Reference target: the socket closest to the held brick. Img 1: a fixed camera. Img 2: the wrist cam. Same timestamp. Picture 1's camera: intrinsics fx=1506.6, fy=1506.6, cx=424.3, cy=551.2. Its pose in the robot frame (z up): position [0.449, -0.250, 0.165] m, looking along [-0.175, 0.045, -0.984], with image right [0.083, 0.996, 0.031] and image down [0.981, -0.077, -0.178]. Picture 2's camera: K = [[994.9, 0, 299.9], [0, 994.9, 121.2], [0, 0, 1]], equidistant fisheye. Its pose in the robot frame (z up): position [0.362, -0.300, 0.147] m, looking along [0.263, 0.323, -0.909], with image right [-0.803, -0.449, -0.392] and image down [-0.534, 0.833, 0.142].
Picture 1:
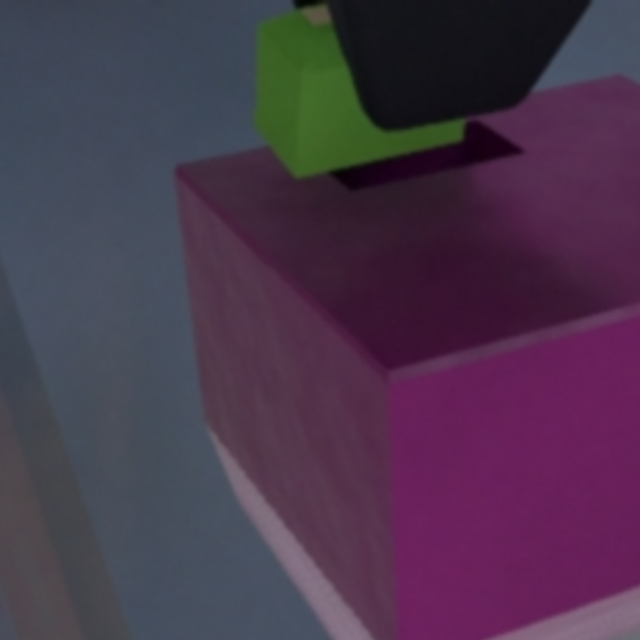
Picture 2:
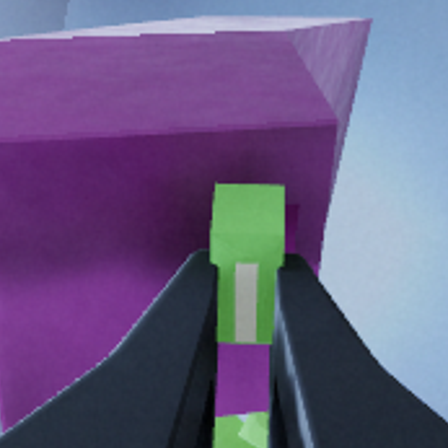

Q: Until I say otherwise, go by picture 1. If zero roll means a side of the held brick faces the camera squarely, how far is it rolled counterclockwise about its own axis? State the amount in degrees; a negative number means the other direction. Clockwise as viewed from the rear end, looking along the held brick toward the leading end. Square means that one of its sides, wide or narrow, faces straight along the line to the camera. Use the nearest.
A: 31
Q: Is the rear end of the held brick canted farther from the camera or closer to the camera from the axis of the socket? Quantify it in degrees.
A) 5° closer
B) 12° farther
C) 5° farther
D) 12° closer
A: D
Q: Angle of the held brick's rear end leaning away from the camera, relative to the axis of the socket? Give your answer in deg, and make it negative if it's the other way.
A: -12
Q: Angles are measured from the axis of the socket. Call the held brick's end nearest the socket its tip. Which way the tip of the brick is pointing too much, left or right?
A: It points too much to the left.
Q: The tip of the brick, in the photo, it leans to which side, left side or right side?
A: left
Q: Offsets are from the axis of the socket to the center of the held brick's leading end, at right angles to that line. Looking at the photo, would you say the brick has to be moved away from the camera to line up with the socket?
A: Yes
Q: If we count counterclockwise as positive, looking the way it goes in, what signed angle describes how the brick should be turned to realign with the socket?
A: -3°
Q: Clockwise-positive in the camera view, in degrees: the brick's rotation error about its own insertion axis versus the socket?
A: -3°
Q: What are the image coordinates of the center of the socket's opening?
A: (416, 153)
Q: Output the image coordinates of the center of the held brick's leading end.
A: (359, 133)
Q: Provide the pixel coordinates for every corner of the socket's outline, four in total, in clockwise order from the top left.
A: (306, 155), (476, 119), (527, 152), (351, 191)
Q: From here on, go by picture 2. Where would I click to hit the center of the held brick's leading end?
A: (248, 240)
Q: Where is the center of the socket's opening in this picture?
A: (257, 263)
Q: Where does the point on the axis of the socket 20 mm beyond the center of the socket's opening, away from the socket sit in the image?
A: (297, 368)
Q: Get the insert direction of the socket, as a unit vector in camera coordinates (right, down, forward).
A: [-0.26, -0.48, 0.84]
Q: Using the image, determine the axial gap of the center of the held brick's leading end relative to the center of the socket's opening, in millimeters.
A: 4 mm
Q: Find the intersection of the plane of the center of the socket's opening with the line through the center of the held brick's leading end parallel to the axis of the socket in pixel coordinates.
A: (241, 221)
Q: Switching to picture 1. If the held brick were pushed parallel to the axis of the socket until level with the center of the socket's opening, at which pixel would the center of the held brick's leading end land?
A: (361, 177)
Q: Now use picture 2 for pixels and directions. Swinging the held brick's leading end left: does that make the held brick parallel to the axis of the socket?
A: yes
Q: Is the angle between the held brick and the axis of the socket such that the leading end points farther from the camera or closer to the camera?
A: farther
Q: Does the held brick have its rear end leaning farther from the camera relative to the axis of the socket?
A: no
